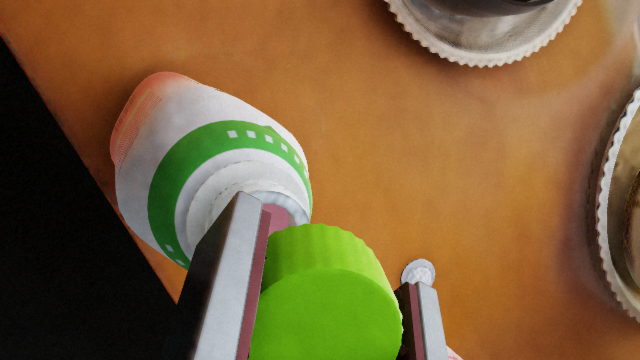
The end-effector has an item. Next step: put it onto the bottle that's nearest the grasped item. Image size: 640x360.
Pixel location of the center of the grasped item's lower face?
(307, 294)

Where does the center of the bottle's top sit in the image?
(264, 239)

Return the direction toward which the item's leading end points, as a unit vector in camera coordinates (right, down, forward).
[-0.16, -0.35, 0.92]

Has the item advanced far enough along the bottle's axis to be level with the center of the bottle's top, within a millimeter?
No

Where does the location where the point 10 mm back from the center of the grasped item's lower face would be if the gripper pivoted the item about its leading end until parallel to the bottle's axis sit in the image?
(325, 316)

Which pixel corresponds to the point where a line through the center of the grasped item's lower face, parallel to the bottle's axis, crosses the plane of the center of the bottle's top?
(264, 242)

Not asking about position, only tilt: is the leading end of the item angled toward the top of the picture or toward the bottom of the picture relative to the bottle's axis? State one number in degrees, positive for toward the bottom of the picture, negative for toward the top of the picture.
-7

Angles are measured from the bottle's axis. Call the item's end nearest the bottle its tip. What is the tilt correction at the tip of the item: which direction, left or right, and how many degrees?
Left, 11°

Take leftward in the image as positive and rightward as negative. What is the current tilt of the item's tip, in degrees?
-11°
